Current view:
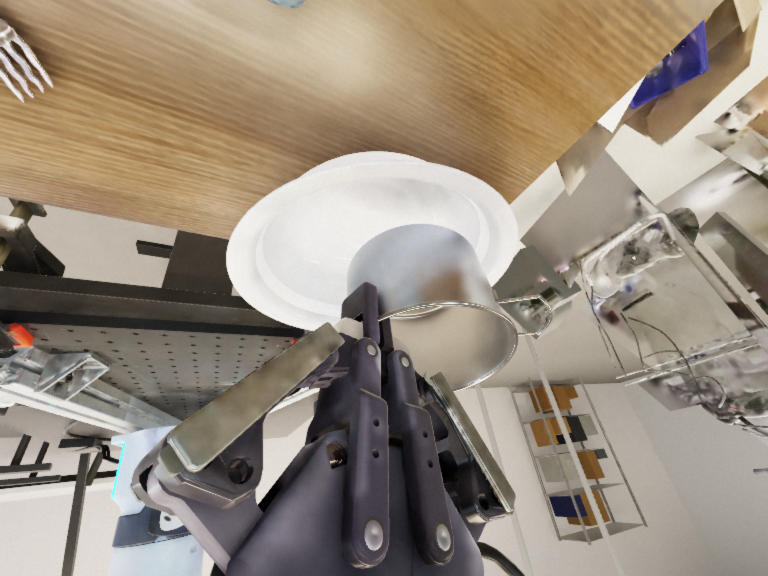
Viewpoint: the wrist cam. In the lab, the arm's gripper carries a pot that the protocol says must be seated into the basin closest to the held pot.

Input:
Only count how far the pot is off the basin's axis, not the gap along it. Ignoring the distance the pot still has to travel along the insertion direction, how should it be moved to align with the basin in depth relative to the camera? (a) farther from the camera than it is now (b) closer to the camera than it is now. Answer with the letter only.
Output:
a
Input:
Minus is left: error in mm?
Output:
27.1 mm
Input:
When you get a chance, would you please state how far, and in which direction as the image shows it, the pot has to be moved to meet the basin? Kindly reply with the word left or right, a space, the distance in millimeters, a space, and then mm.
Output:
left 27.1 mm
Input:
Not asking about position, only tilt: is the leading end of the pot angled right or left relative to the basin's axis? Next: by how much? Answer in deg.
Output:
Right, 1°
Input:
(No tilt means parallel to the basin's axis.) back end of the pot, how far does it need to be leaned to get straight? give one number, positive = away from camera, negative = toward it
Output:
+13°
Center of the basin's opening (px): (375, 280)
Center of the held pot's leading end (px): (412, 277)
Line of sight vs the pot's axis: 45°
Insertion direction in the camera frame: [-0.12, -0.85, 0.52]
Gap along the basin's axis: 14.4 mm
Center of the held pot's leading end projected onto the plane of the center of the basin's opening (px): (408, 260)
